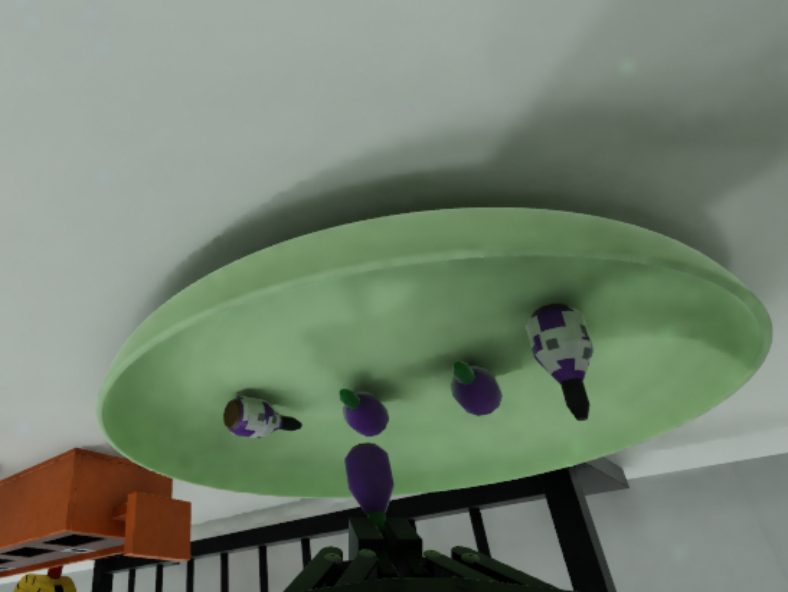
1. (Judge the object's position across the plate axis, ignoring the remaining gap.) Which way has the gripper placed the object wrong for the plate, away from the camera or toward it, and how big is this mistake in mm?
Away from the camera, 12 mm.
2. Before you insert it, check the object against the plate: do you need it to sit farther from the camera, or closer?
Closer
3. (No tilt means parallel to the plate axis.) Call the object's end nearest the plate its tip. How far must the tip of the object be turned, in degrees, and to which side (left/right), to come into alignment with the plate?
2 degrees, right
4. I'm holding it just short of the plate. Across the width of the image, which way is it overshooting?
To the left.
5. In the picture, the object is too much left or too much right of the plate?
Too much left
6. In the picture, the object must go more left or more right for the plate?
More right
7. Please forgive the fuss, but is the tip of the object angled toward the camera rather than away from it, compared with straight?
No
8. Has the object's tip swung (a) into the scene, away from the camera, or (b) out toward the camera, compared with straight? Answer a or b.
a
